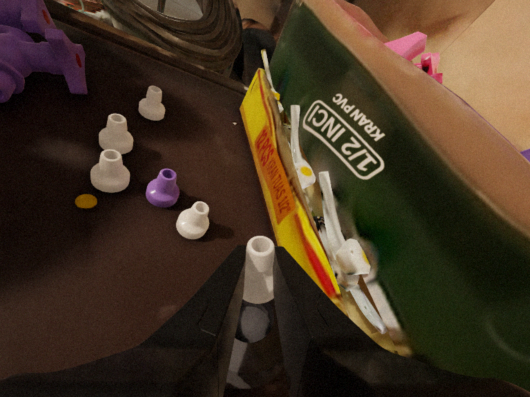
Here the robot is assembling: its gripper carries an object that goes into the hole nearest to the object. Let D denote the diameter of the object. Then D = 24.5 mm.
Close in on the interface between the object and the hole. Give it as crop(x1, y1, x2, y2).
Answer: crop(140, 220, 310, 390)
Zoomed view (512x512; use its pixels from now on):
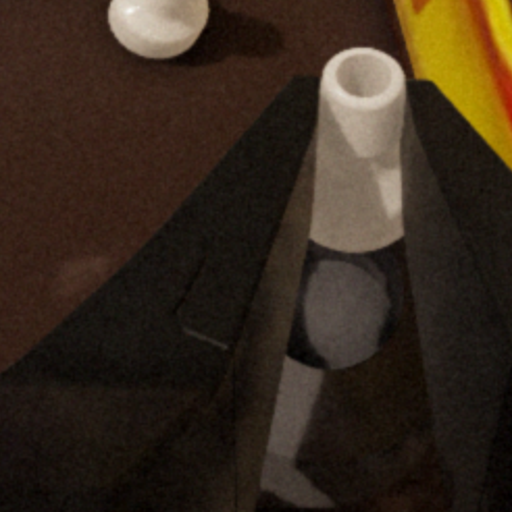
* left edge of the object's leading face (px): (282, 179)
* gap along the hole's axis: 19.6 mm
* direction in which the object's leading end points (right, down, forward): [-0.07, 0.80, 0.60]
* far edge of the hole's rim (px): (337, 218)
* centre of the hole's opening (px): (331, 287)
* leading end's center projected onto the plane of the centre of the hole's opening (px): (348, 241)
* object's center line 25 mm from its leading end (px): (362, 89)
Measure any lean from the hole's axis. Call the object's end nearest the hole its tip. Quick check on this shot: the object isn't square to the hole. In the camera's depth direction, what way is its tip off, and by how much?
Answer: Toward the camera, 2°
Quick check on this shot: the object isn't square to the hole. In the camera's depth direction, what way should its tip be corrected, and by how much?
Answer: Away from the camera, 2°
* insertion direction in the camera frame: [-0.07, 0.78, 0.62]
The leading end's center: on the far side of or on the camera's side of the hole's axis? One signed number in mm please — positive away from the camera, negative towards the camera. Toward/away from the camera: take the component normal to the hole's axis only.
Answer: 8.8
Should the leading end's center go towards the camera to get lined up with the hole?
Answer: yes
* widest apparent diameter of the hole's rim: 151 px
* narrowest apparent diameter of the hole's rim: 145 px
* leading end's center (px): (353, 185)
